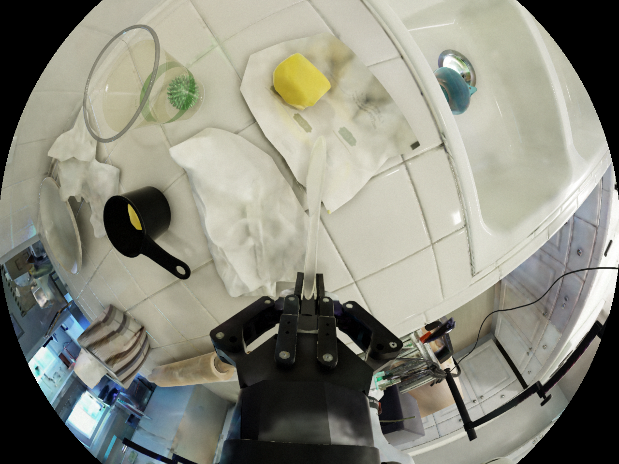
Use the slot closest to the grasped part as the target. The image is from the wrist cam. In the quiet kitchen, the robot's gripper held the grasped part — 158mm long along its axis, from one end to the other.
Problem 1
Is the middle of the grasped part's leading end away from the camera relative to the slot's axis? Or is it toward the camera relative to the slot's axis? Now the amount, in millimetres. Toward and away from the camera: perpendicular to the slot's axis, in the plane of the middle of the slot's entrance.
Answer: away, 4 mm

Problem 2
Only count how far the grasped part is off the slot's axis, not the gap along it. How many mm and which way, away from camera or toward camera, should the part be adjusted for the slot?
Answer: 4 mm toward the camera.

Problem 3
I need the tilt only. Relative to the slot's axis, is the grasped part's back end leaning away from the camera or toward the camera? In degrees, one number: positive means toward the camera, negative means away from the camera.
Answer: -1.4

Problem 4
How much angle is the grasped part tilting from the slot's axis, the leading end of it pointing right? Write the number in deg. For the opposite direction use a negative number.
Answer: -0.7
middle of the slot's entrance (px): (306, 314)
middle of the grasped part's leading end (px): (307, 299)
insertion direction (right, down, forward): [-0.05, 0.93, 0.38]
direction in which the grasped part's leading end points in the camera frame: [-0.07, 0.93, 0.35]
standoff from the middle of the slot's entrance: 19 mm
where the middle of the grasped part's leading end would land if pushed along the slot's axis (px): (306, 312)
